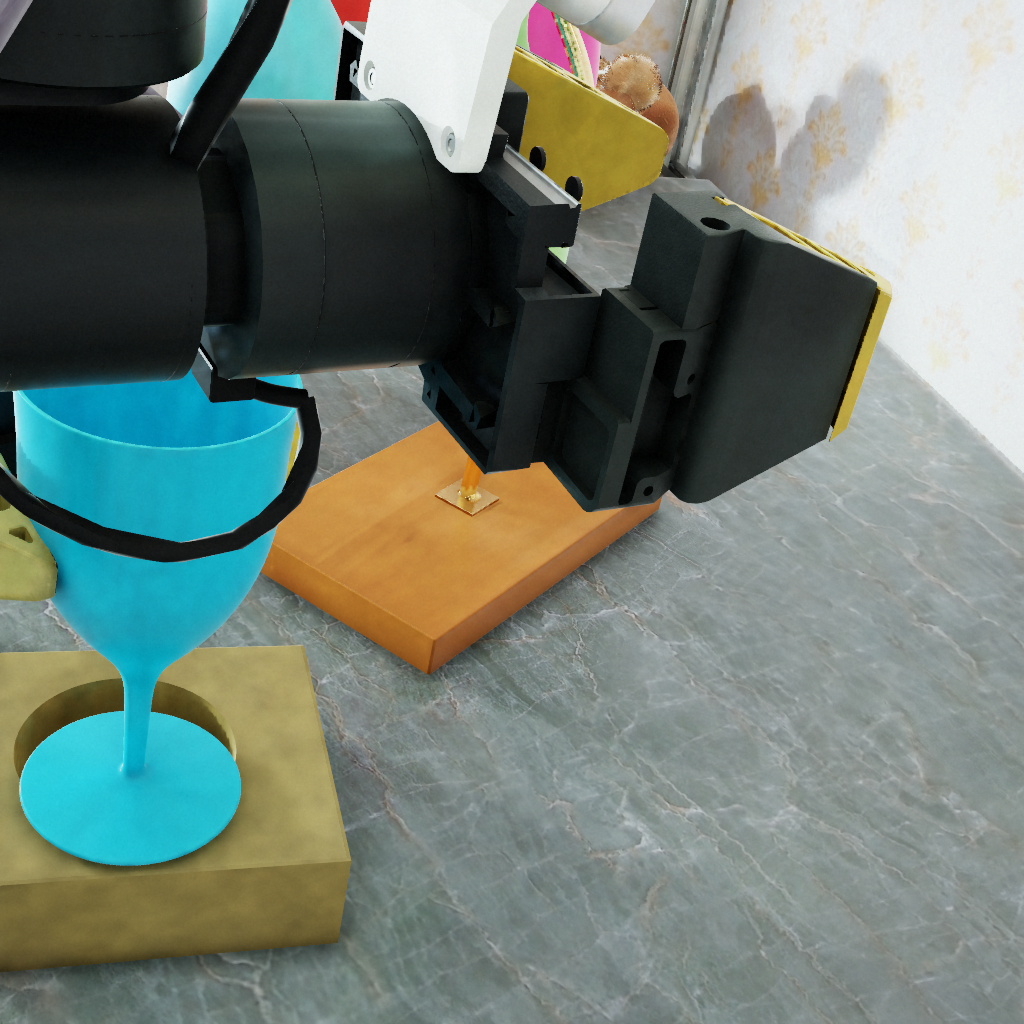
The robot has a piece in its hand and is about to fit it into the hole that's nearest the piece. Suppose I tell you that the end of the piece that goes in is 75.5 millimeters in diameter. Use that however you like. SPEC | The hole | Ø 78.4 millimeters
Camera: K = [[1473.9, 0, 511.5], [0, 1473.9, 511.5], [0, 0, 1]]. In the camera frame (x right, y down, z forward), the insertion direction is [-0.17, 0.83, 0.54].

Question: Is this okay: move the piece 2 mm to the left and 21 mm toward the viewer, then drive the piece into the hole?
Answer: No. That move goes the wrong way. Move the piece 2 mm to the left and 21 mm away from the viewer. Then guide it straight in.
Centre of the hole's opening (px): [127, 748]
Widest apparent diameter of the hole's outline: 222 px
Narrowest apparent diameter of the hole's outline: 149 px
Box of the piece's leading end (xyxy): [19, 713, 240, 866]
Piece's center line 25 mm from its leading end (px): [135, 732]
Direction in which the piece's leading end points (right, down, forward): [-0.18, 0.82, 0.54]
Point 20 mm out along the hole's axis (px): [128, 706]
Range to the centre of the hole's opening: 56.2 cm
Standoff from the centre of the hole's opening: 2 mm
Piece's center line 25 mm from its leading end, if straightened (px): [134, 732]
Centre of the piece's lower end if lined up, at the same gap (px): [127, 744]
